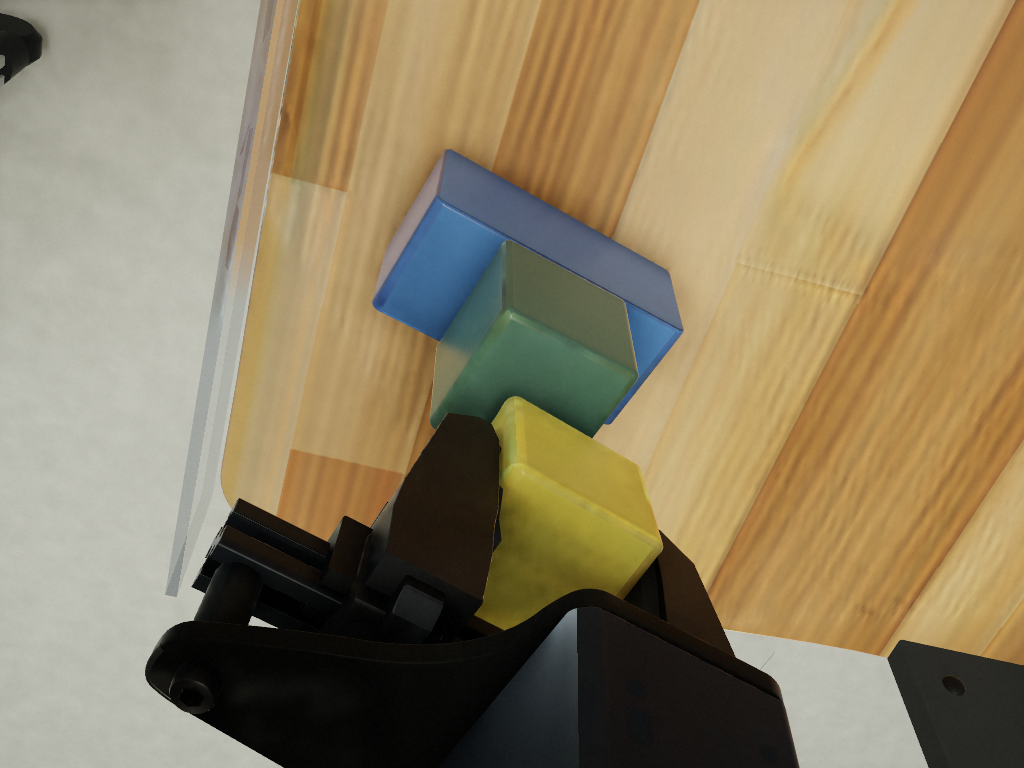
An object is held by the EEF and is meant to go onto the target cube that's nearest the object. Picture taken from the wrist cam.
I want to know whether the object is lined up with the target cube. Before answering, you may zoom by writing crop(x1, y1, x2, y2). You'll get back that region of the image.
crop(260, 230, 760, 730)
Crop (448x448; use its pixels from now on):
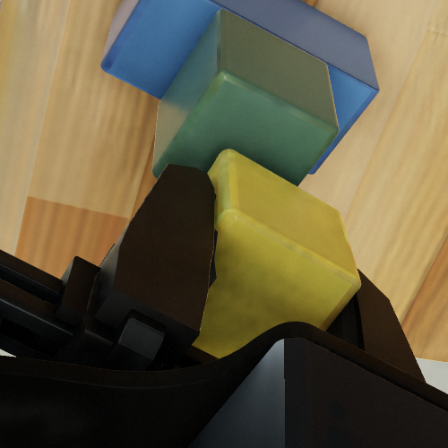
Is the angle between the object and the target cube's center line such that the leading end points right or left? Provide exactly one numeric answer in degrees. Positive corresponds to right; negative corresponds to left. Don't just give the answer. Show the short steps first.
Leading end at (246, 234)
20 mm back along its center line: (250, 283)
If it were straight, that would be at (248, 299)
The difference has a component of 3.0 px right
At about 5.22 px/mm, that's 3.0 / 5.22 = 0.6 mm
Its back end leans asin(0.6 / 20) = 2° that way, so its leading end points left
Final answer: -2
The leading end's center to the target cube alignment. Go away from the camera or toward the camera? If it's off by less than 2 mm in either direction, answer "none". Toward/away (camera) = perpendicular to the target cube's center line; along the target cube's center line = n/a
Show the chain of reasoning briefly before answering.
Leading end at (246, 234), target cube at (244, 155)
Gap along the axis ≈ 9.1 mm
Pushed straight on, it lands at (245, 207)
Its miss has a component of 51.9 px away from the camera
Scale that way ≈ 3.81 px/mm
Offset = 51.9 / 3.81 = 13.6 mm
Final answer: toward
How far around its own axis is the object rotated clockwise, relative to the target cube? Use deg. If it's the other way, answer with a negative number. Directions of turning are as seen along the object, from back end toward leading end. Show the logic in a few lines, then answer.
Across its leading end, its midline runs from (185, 200) to (304, 266)
Matched to the target cube, that would run from (184, 202) to (306, 264)
So it's rolled about 2° clockwise
Final answer: +2
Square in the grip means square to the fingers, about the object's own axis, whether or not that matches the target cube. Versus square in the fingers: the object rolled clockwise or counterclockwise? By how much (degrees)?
clockwise, 1°
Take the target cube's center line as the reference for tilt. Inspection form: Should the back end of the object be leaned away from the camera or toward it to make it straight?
The back end should be leaned 11° away from the camera.
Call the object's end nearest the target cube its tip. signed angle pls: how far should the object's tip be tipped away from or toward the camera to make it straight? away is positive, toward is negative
-11°
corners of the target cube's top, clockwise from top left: (220, 70), (342, 132), (265, 232), (149, 178)
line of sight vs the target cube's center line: 34°
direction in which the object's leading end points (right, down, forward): [-0.02, -0.38, 0.92]
